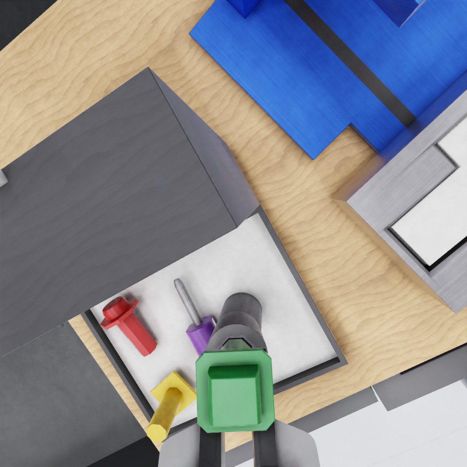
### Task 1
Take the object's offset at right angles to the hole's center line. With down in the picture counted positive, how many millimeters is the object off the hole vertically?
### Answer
-3.2 mm
